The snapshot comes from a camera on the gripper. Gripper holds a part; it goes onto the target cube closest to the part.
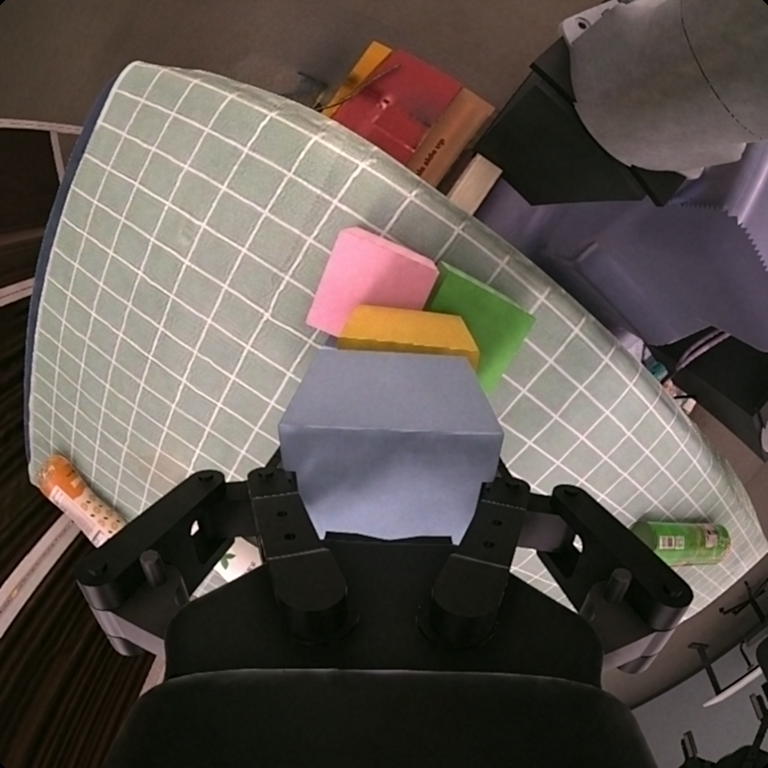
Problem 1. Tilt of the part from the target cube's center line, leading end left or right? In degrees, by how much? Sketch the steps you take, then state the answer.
Leading end at (390, 417)
50 mm back along its center line: (388, 480)
If it were straight, that would be at (384, 481)
The difference has a component of 3.2 px right
At about 2.59 px/mm, that's 3.2 / 2.59 = 1.2 mm
Its back end leans asin(1.2 / 50) = 1° that way, so its leading end points left
Final answer: Left, 1 degree
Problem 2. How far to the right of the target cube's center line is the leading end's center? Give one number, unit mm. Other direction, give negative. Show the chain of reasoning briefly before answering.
Leading end at (390, 417), target cube at (401, 407)
Gap along the axis ≈ 9.0 mm
Pushed straight on, it lands at (390, 408)
Its miss has a component of 10.4 px left
Scale that way ≈ 1.92 px/mm
Offset = 10.4 / 1.92 = 5.4 mm
Final answer: -5.4
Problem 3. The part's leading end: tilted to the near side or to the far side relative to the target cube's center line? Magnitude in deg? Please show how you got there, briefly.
Leading end at (390, 417)
50 mm back along its center line: (388, 480)
If it were straight, that would be at (384, 481)
The difference has a component of 0.6 px to the near side
At about 1.97 px/mm, that's 0.6 / 1.97 = 0.3 mm
Its back end leans asin(0.3 / 50) = 0° that way
Final answer: 0 degrees
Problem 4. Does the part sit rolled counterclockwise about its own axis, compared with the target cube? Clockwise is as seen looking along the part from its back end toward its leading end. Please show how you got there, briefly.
Across its leading end, its midline runs from (321, 413) to (459, 420)
Matched to the target cube, that would run from (321, 410) to (458, 422)
So it's rolled about 3° counterclockwise
Final answer: Yes
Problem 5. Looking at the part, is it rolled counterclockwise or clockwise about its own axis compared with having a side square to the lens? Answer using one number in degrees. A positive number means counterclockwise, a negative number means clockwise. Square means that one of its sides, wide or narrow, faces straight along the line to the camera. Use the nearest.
-1
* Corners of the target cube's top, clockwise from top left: (336, 336), (480, 351), (455, 467), (332, 455)
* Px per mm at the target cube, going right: 1.9
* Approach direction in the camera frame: [0.05, -0.42, 0.91]
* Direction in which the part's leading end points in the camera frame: [0.03, -0.41, 0.91]
